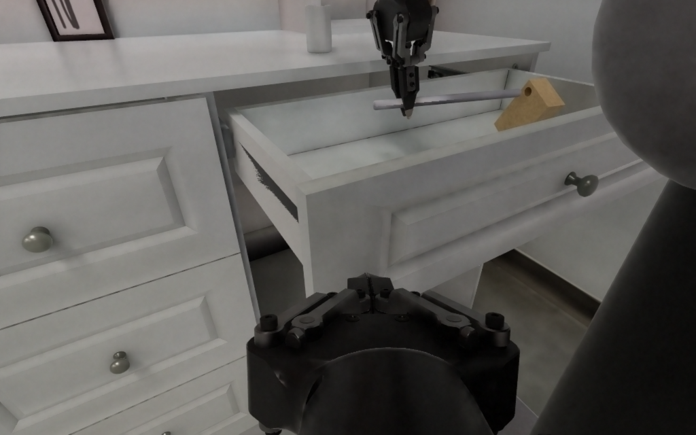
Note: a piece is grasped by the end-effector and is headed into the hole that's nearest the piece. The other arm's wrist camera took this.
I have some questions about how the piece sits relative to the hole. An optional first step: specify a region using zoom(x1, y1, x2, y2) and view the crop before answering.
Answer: zoom(470, 60, 570, 160)
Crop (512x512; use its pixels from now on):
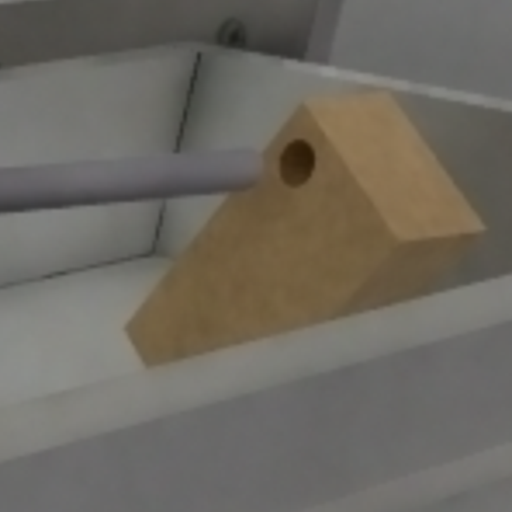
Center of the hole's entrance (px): [296, 163]
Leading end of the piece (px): [250, 168]
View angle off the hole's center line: 45 degrees
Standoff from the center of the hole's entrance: 20 mm
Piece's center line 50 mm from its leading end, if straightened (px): [96, 186]
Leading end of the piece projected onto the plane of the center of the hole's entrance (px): [310, 162]
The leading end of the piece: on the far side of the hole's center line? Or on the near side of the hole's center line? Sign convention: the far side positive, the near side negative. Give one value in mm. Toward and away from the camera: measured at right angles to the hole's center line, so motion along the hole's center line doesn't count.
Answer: -5
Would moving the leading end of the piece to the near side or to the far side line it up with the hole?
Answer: Far side
